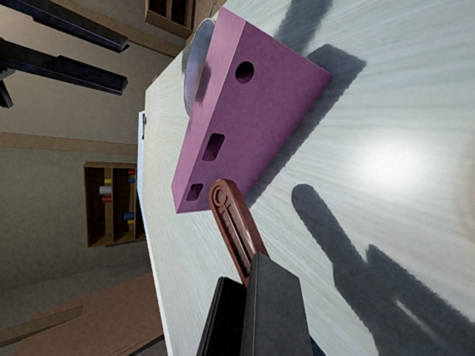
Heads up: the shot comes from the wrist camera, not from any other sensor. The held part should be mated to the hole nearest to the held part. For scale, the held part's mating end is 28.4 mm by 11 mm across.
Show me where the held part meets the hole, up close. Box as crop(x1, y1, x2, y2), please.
crop(120, 60, 330, 270)
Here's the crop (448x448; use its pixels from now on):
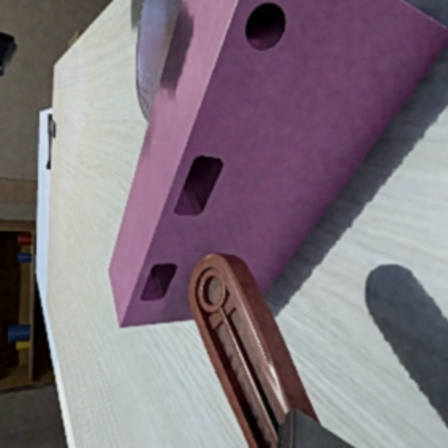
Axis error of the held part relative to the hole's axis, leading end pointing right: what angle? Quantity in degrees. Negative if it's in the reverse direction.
-2
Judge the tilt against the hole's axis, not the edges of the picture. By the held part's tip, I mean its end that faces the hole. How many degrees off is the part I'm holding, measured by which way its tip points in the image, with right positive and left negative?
-2°
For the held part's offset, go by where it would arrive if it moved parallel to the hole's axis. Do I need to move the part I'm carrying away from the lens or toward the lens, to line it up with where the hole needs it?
I need to move it toward the lens.
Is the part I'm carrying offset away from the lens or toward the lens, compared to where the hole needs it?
It's offset away from the lens.
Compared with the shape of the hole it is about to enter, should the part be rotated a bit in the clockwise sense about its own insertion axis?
No
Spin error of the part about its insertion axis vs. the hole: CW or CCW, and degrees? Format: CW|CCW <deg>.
CW 12
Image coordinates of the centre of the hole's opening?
[198, 188]
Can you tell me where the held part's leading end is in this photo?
[207, 262]
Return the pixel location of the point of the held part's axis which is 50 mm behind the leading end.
[260, 382]
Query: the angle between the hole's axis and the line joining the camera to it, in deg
44°
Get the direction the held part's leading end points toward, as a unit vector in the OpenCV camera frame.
[-0.40, -0.75, 0.52]
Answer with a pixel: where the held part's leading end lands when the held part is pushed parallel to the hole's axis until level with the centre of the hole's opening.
[188, 214]
